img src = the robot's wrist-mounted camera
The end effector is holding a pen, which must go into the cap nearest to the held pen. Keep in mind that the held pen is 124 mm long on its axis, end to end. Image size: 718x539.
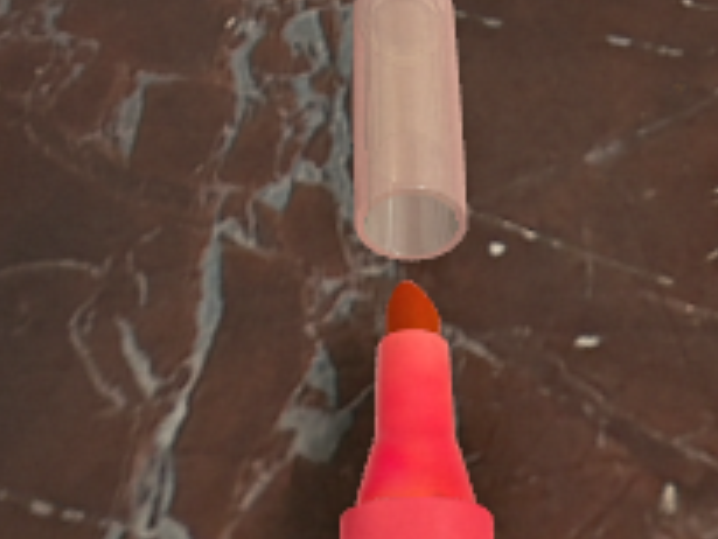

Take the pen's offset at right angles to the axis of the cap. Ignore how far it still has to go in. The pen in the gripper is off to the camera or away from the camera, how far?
To the camera, 8.1 mm.

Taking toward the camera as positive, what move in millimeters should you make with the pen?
-8.1 mm

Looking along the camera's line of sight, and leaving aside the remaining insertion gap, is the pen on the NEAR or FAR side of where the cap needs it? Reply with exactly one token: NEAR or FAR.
NEAR

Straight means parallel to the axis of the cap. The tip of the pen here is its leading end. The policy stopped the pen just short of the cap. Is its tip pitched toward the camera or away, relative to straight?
Its tip is pitched away from the camera.
